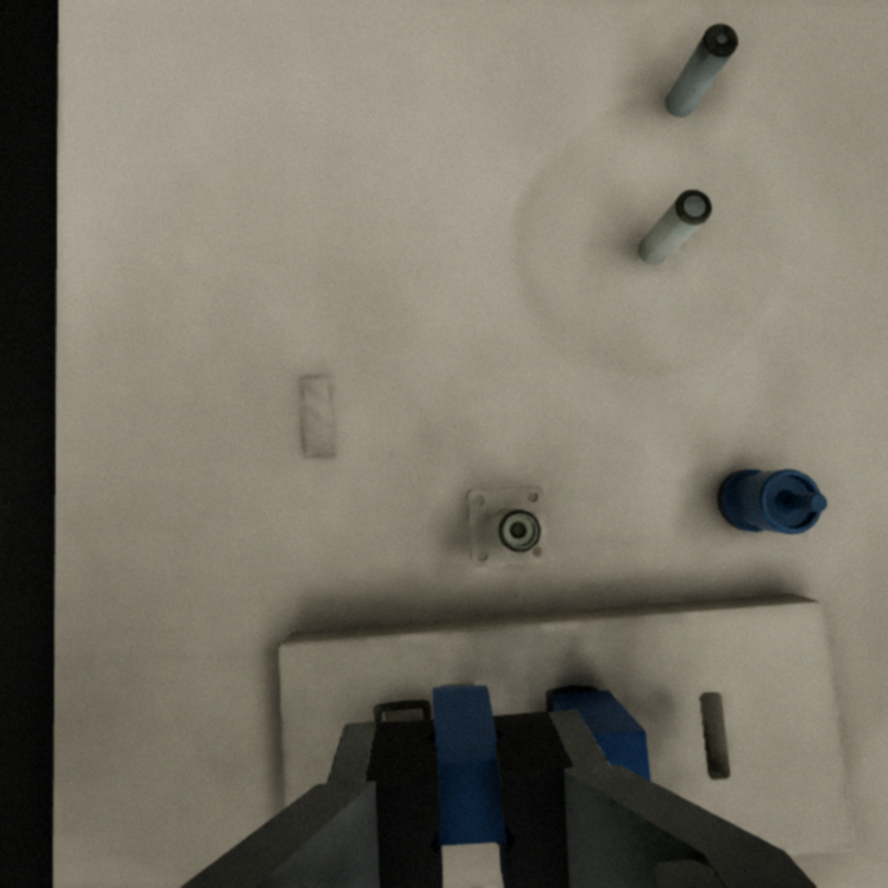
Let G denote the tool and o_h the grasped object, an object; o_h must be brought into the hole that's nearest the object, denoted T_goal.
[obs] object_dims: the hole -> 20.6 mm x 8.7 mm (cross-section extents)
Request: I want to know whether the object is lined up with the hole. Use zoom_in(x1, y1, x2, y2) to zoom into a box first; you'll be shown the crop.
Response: zoom_in(280, 540, 620, 880)
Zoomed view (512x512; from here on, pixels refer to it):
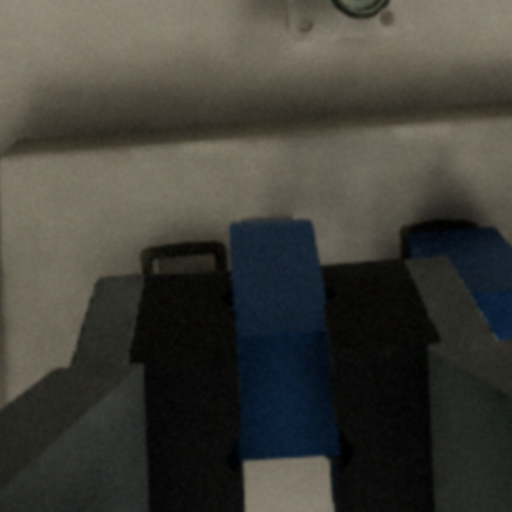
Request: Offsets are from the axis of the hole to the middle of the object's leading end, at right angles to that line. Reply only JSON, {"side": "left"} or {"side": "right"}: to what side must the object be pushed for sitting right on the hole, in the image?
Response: {"side": "left"}
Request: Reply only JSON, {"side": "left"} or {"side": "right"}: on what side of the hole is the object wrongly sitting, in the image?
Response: {"side": "right"}
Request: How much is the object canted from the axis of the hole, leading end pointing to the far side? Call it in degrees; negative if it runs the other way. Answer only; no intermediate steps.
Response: 9
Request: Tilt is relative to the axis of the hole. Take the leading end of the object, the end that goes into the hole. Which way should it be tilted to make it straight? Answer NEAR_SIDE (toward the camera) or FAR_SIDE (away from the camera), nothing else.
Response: NEAR_SIDE
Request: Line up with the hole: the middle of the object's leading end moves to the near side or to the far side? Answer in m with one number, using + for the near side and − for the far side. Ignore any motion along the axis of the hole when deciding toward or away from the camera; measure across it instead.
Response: -0.0087
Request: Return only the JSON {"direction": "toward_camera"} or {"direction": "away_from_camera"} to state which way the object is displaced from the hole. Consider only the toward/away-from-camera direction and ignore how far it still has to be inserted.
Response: {"direction": "toward_camera"}
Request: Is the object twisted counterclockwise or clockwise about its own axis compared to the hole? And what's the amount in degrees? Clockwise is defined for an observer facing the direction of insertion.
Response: 2° clockwise
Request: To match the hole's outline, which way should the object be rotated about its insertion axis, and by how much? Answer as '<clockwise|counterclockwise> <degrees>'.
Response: counterclockwise 2
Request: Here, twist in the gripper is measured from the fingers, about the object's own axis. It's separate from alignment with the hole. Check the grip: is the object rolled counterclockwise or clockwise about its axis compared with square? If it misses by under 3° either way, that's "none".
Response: none
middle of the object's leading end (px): (270, 299)
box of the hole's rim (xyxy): [151, 253, 224, 419]
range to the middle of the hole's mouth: 12.1 cm
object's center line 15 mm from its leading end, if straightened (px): (280, 369)
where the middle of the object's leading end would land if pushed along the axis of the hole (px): (265, 263)
